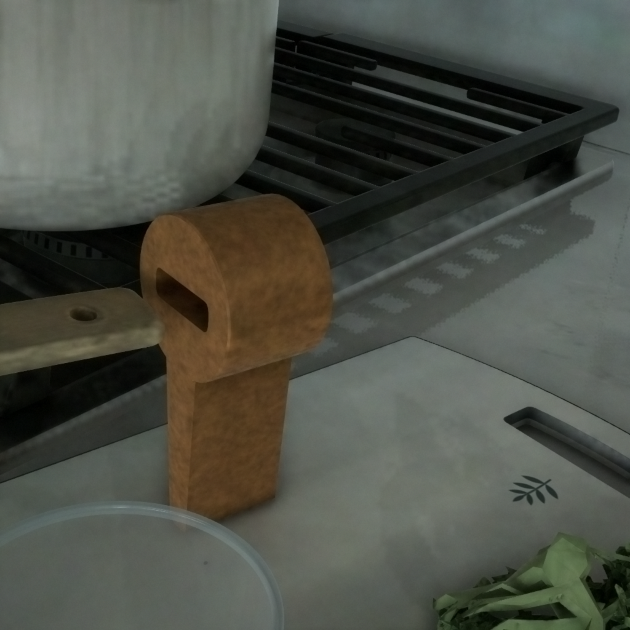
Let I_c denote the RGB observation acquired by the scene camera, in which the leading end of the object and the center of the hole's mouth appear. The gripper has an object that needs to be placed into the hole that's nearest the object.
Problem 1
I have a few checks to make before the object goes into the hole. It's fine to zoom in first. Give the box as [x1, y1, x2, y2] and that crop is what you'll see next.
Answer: [0, 200, 320, 520]
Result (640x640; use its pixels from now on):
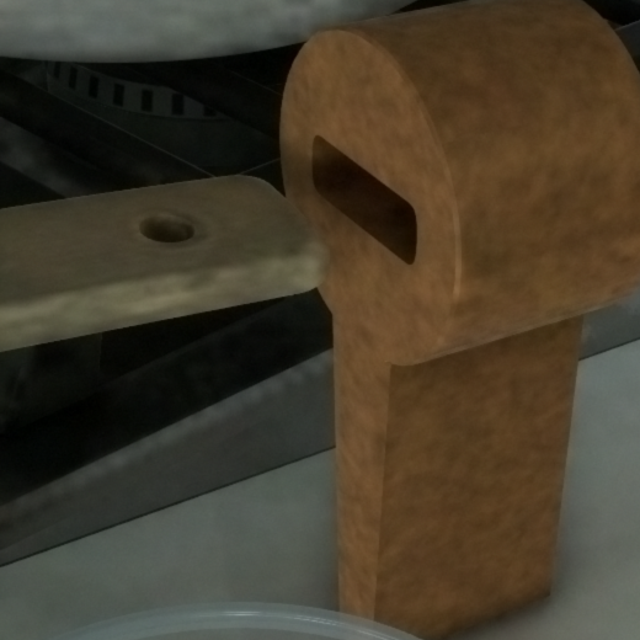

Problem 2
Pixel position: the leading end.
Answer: x=301, y=226

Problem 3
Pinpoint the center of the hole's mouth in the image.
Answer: x=362, y=198

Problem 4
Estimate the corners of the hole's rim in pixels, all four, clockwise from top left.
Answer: x=312, y=129, x=418, y=209, x=415, y=270, x=311, y=188

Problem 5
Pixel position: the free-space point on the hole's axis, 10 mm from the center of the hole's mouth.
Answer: x=300, y=213

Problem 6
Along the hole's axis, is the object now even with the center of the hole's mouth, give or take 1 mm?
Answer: No

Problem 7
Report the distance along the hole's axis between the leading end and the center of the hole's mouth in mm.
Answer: 10 mm

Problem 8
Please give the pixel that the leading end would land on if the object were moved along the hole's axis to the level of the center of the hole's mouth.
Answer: x=364, y=211

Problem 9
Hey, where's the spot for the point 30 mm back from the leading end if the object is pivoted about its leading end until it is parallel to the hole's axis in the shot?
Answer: x=100, y=276

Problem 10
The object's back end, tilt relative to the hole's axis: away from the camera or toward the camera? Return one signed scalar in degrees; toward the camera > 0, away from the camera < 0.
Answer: 0

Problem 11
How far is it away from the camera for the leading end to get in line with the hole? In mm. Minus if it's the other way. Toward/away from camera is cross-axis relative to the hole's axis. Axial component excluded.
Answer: 0

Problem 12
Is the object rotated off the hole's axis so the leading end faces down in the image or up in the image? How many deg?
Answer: Down, 4 degrees

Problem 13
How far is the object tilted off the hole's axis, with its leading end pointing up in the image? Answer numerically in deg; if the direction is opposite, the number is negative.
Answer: -4

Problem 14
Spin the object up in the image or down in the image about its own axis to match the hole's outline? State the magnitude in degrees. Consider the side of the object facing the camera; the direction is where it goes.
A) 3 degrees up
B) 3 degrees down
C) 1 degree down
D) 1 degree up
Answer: A

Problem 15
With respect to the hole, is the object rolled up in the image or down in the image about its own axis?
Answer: Down
